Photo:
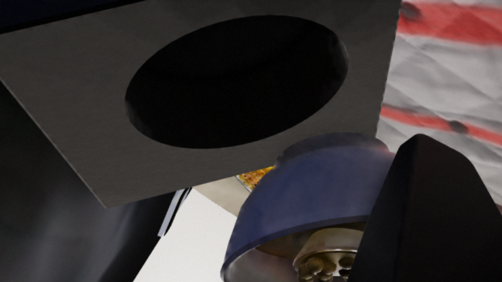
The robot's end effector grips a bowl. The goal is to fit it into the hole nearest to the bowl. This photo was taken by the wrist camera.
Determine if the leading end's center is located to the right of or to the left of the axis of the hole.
right
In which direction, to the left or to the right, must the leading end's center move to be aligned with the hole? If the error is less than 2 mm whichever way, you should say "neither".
left
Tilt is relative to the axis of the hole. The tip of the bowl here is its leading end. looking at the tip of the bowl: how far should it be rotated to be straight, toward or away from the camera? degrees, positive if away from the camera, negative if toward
-5°
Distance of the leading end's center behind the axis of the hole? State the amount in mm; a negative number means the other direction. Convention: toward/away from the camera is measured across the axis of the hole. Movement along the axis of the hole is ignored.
4.1
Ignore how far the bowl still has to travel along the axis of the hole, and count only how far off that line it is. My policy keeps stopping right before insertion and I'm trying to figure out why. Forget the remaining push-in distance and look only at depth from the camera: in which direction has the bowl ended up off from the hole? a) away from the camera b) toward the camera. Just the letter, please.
a
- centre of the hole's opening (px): (240, 91)
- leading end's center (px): (332, 162)
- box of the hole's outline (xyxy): [124, 15, 349, 148]
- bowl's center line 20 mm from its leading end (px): (346, 269)
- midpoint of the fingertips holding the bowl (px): (349, 202)
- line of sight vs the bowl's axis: 62 degrees
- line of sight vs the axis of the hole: 58 degrees
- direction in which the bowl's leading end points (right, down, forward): [-0.09, -0.88, 0.46]
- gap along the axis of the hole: 17.2 mm
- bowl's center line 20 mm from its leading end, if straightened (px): (366, 268)
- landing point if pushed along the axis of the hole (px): (306, 83)
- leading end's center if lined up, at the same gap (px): (262, 173)
